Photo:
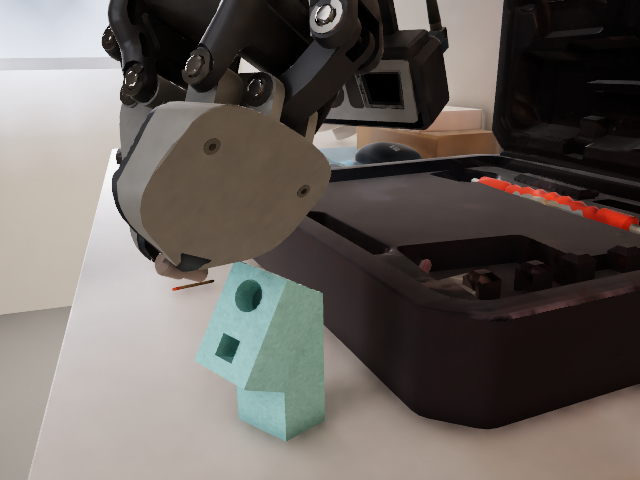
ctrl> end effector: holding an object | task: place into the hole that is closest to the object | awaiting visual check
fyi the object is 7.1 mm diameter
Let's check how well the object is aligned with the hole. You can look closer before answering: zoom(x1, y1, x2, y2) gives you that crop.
zoom(130, 180, 310, 360)
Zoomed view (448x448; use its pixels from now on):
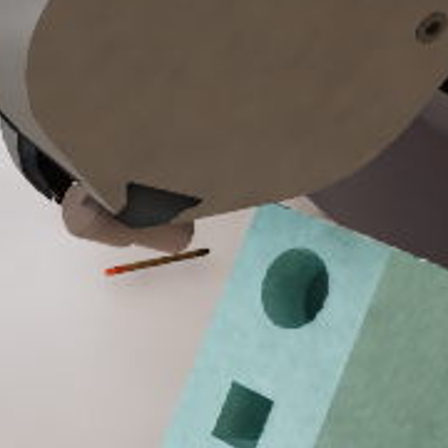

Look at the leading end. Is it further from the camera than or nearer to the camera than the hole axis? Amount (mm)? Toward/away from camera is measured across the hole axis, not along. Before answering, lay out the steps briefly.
Leading end at [180, 231], hole at [294, 288]
Gap along the axis ≈ 21.3 mm
Pushed straight in, it lands at [287, 265]
Its miss has a component of 13.6 px further from the camera
Scale that way ≈ 6.01 px/mm
Offset = 13.6 / 6.01 = 2.3 mm
=> 2.3 mm further

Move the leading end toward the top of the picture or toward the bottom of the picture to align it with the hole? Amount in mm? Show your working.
Leading end at [180, 231], hole at [294, 288]
Gap along the axis ≈ 21.3 mm
Pushed straight in, it lands at [287, 265]
Its miss has a component of 20.2 px toward the top of the picture
Scale that way ≈ 7.68 px/mm
Offset = 20.2 / 7.68 = 2.6 mm
=> 2.6 mm down

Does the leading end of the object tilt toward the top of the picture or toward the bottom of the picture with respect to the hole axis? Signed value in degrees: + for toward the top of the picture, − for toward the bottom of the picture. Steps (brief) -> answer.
Leading end at [180, 231]
10 mm back along its center line: [120, 215]
If it were straight, that would be at [122, 213]
The difference has a component of 2.6 px toward the bottom of the picture
At about 8.88 px/mm, that's 2.6 / 8.88 = 0.3 mm
Its tail end leans asin(0.3 / 10) = 2° that way, so its leading end points toward the top of the picture
=> 2

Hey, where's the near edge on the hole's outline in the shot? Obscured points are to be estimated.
[326, 298]

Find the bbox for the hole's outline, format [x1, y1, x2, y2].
[260, 247, 328, 329]

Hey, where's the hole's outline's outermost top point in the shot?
[307, 247]

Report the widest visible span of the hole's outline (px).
84

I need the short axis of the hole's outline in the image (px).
65

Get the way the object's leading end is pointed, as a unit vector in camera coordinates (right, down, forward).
[0.51, 0.23, 0.83]

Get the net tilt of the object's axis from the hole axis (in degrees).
2
